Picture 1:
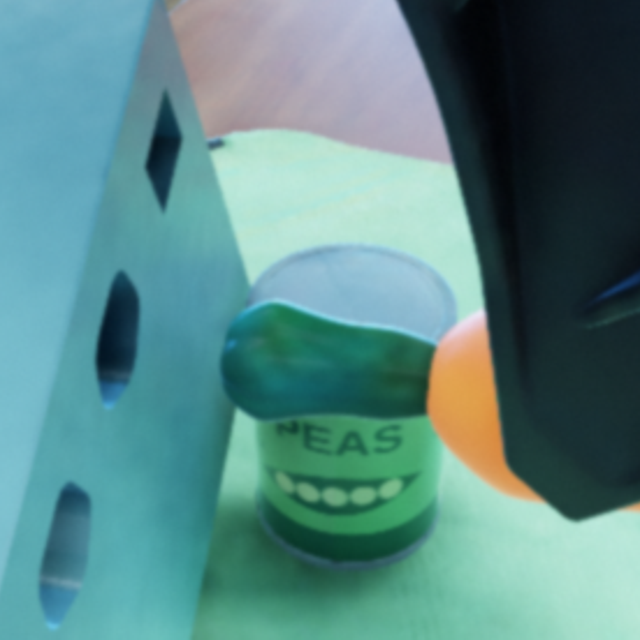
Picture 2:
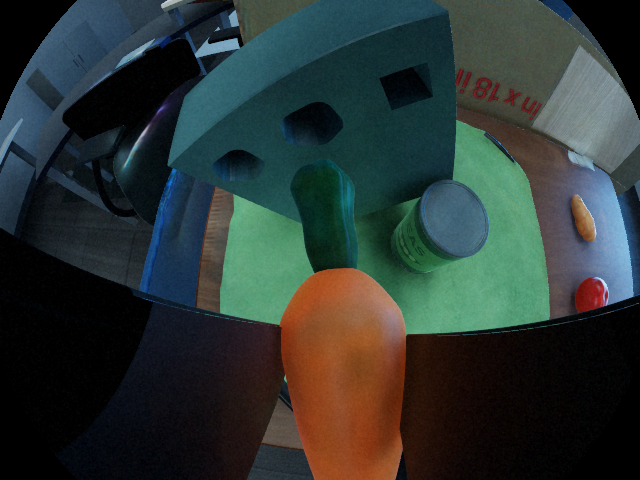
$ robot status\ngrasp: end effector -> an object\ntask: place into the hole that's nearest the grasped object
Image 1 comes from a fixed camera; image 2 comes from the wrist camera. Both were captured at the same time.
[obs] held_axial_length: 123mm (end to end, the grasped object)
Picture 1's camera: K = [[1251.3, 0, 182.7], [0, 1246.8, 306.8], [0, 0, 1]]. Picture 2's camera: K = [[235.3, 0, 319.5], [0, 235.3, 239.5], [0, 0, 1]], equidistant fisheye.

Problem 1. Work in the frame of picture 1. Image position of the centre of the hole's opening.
[119, 338]

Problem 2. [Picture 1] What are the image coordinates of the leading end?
[227, 356]

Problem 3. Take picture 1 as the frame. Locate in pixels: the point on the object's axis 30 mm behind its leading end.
[433, 378]

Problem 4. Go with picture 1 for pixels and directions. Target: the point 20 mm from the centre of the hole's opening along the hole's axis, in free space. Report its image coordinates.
[248, 354]

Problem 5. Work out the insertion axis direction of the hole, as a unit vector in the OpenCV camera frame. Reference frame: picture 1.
[-0.96, -0.11, 0.25]

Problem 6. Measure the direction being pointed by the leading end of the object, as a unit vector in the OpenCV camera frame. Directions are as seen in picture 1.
[-0.95, -0.09, 0.30]

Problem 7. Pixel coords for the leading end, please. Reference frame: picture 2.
[318, 168]

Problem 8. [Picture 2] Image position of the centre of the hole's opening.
[312, 126]

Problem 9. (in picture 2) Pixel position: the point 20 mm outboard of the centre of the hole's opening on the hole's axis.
[322, 177]

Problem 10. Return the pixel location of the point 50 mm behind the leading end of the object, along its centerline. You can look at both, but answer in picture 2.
[345, 354]

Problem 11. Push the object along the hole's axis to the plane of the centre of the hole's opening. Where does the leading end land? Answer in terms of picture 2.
[310, 127]

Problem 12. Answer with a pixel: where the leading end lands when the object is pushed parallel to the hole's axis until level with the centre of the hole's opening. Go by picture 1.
[117, 342]

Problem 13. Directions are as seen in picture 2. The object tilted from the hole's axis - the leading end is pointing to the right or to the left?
right

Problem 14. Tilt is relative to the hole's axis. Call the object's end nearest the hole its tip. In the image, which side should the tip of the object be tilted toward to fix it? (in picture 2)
Left

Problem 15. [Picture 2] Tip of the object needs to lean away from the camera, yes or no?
No

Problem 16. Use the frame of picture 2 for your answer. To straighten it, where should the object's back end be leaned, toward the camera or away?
It should be leaned away from the camera.
